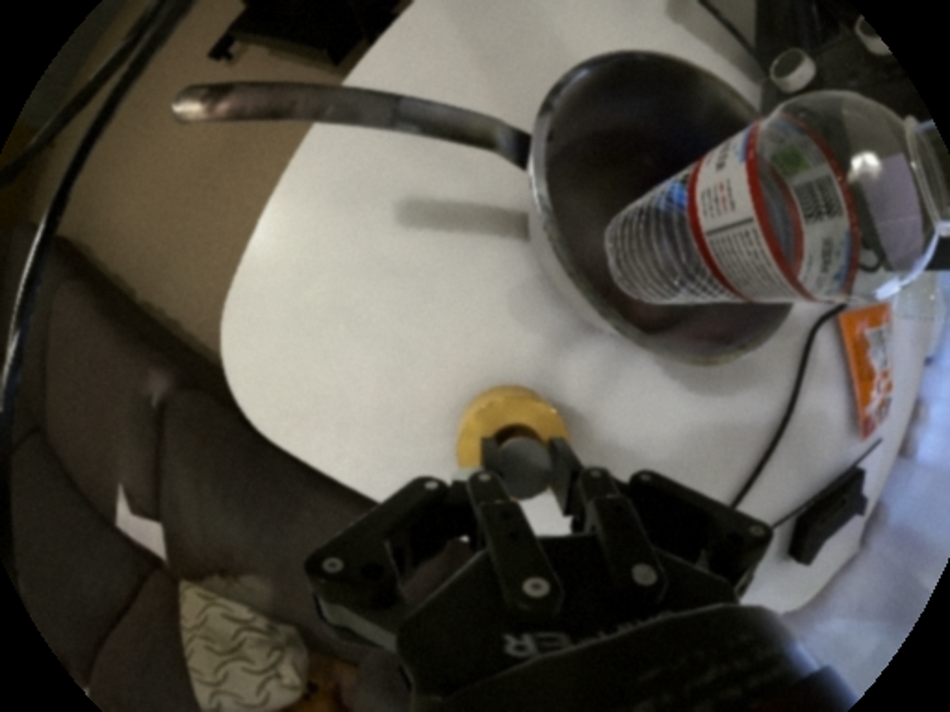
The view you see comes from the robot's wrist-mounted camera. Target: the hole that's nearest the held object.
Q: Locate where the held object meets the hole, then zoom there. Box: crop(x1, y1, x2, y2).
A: crop(380, 340, 570, 530)
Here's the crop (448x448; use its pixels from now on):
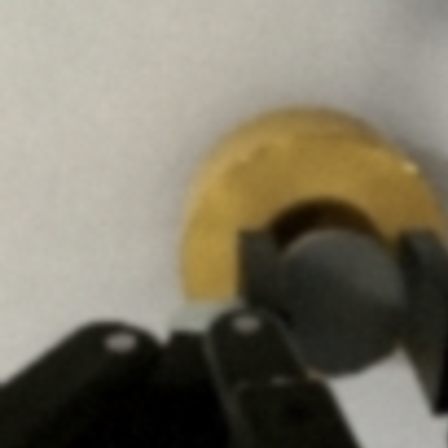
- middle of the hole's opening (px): x=318, y=266
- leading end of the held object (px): x=328, y=298
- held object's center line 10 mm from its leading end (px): x=336, y=301
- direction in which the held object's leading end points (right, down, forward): [-0.03, 0.24, 0.97]
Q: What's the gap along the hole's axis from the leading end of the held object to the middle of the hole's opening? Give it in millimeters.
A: Can't tell exactly at this size: probably 8 to 29 mm. A closer look would help.
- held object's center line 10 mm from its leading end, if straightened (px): x=335, y=318
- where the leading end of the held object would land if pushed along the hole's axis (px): x=319, y=269
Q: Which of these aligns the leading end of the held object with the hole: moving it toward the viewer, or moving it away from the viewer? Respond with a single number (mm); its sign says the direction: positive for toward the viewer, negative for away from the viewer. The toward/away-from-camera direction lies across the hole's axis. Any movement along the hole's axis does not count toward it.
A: 1.0
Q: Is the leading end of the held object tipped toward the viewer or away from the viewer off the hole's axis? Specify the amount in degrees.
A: 19° away
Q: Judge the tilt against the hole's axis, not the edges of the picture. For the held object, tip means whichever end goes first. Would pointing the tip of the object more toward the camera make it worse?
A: No
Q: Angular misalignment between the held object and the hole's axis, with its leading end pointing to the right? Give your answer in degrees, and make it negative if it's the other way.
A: -7
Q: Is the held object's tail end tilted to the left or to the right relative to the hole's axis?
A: right
